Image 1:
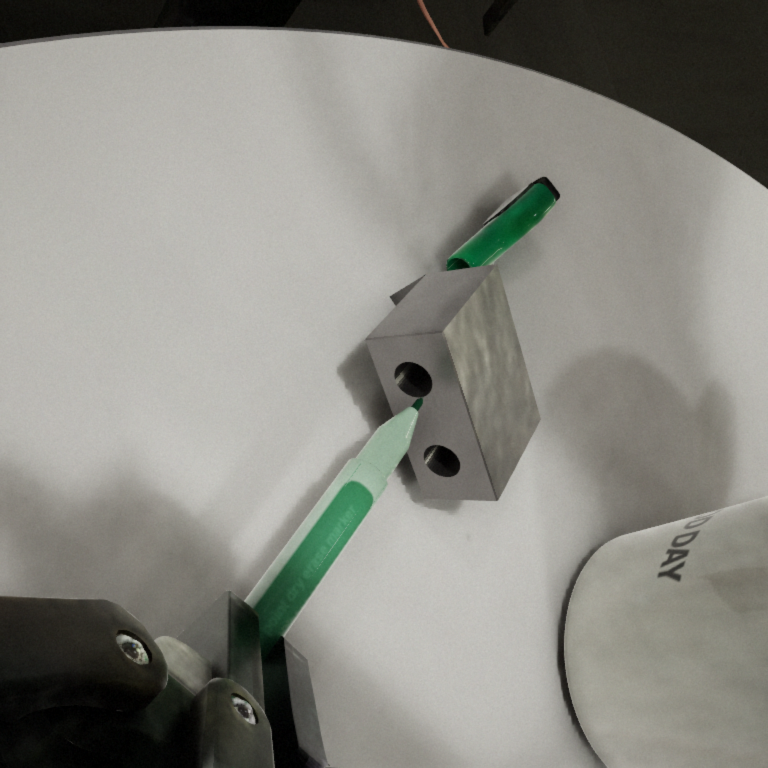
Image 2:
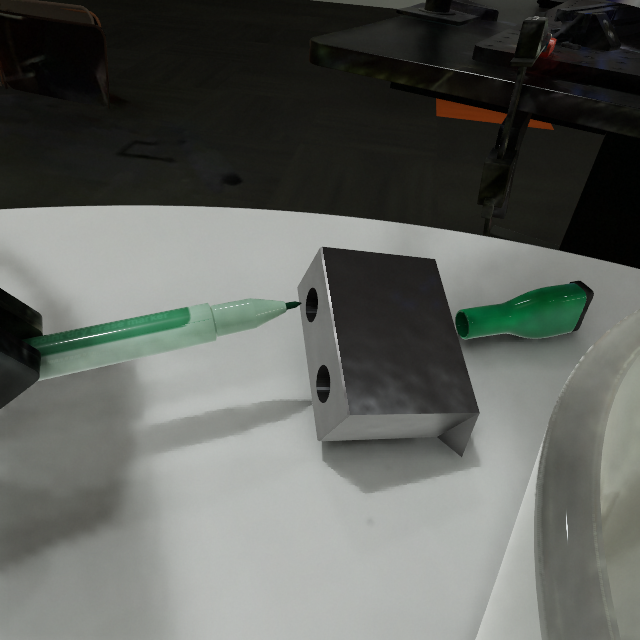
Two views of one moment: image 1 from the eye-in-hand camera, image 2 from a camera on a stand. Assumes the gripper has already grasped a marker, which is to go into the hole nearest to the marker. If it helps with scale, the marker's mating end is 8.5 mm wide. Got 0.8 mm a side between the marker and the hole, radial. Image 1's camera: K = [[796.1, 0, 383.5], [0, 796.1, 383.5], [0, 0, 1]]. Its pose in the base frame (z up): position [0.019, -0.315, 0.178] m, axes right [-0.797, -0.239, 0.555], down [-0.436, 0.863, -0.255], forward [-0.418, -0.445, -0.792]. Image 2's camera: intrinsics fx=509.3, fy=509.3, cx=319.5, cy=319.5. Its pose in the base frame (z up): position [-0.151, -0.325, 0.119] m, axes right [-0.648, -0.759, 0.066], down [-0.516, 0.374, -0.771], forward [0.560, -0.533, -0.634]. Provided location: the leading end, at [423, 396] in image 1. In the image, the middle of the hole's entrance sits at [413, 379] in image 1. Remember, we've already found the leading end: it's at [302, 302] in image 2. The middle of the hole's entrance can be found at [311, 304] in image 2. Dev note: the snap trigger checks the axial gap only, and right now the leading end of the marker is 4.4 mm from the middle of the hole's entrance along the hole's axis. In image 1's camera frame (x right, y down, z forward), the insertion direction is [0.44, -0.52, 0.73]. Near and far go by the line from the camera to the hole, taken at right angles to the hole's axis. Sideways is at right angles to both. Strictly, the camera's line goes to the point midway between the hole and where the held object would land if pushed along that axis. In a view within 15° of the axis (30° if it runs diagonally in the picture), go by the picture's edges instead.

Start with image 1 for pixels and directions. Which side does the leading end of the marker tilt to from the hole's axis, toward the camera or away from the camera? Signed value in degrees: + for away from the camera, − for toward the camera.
-15

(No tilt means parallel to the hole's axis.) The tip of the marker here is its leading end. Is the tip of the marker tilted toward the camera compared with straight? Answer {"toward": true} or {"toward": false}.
{"toward": true}

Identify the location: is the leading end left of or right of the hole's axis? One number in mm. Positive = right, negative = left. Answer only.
4.3
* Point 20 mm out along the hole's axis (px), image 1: [376, 426]
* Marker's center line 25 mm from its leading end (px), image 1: [367, 474]
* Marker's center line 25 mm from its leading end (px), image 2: [211, 322]
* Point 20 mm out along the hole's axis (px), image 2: [242, 300]
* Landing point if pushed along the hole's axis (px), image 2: [317, 303]
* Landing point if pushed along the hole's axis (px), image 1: [430, 386]
